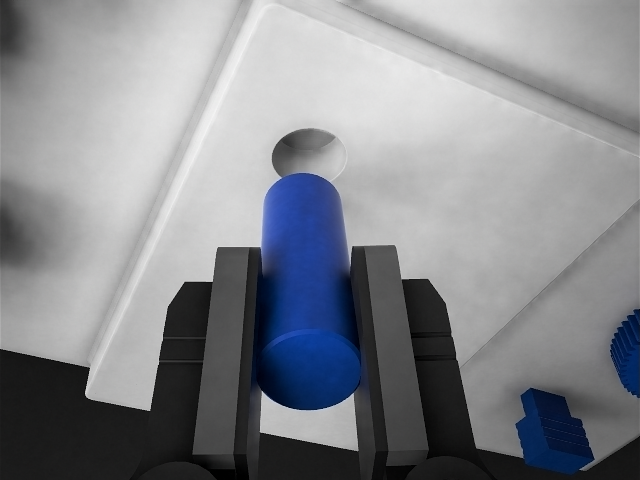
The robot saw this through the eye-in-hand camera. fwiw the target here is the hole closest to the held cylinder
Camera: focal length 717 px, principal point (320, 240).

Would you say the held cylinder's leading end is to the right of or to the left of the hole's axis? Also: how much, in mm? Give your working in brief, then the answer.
Leading end at (302, 206), hole at (309, 158)
Gap along the axis ≈ 19.4 mm
Pushed straight in, it lands at (299, 147)
Its miss has a component of 9.1 px to the left
Scale that way ≈ 4.44 px/mm
Offset = 9.1 / 4.44 = 2.0 mm
Answer: 2.0 mm left
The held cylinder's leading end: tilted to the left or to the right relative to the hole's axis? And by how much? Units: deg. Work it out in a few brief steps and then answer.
Leading end at (302, 206)
30 mm back along its center line: (306, 294)
If it were straight, that would be at (308, 324)
The difference has a component of 0.0 px to the right
At about 5.8 px/mm, that's 0.0 / 5.8 = 0.0 mm
Its tail end leans asin(0.0 / 30) = 0° that way
Answer: 0 deg
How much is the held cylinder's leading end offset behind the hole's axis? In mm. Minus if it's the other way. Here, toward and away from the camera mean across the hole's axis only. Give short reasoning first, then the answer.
Leading end at (302, 206), hole at (309, 158)
Gap along the axis ≈ 19.4 mm
Pushed straight in, it lands at (299, 147)
Its miss has a component of 12.1 px toward the viewer
Scale that way ≈ 3.47 px/mm
Offset = 12.1 / 3.47 = 3.5 mm
Answer: -3.5
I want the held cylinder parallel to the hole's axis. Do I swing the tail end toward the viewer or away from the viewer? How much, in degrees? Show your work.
Leading end at (302, 206)
30 mm back along its center line: (306, 294)
If it were straight, that would be at (308, 324)
The difference has a component of 25.5 px toward the viewer
At about 3.62 px/mm, that's 25.5 / 3.62 = 7.0 mm
Its tail end leans asin(7.0 / 30) = 13° that way, so its leading end points away from the viewer
Answer: 13 deg away
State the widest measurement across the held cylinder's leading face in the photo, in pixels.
78
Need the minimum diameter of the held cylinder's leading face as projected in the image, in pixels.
68
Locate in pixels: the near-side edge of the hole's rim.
(307, 128)
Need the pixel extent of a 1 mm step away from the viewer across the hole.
3.4
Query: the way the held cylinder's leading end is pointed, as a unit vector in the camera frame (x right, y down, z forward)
[-0.04, -0.54, 0.84]
